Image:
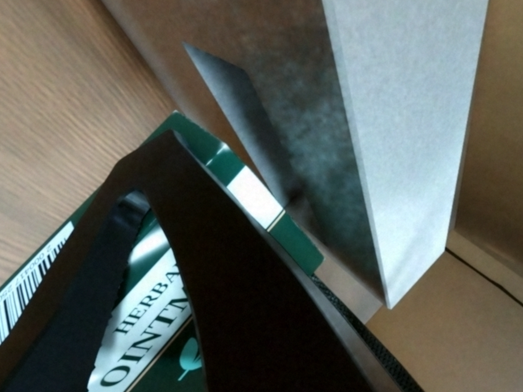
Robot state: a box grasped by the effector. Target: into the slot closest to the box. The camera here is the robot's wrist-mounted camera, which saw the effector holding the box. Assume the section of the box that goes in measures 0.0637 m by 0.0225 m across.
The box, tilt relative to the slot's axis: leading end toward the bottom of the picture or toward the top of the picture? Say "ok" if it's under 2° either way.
up
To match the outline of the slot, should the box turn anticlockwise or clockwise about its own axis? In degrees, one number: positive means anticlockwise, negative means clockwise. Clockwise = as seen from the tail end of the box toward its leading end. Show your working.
Across its leading end, its midline runs from (245, 181) to (293, 216)
Matched to the slot, that would run from (245, 181) to (293, 216)
So it's rolled about 0°
Answer: 0
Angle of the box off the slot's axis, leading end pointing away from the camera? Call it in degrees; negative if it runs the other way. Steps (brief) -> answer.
If it were straight, the box would be seen about 81° from end-on
It's seen about 85° from end-on
Its tail end leans 85 - 81 = 4° further from the camera, so its leading end points nearer to the camera
Answer: -4
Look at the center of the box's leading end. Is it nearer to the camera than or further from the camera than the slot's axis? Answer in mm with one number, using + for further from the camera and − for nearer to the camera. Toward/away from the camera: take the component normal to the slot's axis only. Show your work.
Leading end at (267, 197), slot at (271, 167)
Gap along the axis ≈ 6.1 mm
Pushed straight in, it lands at (283, 183)
Its miss has a component of 1.9 px further from the camera
Scale that way ≈ 0.77 px/mm
Offset = 1.9 / 0.77 = 2.5 mm
Answer: 2.5
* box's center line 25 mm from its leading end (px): (208, 265)
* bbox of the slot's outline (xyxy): [179, 39, 330, 250]
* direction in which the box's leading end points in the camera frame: [0.65, -0.75, 0.13]
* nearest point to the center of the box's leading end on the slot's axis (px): (255, 181)
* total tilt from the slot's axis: 8°
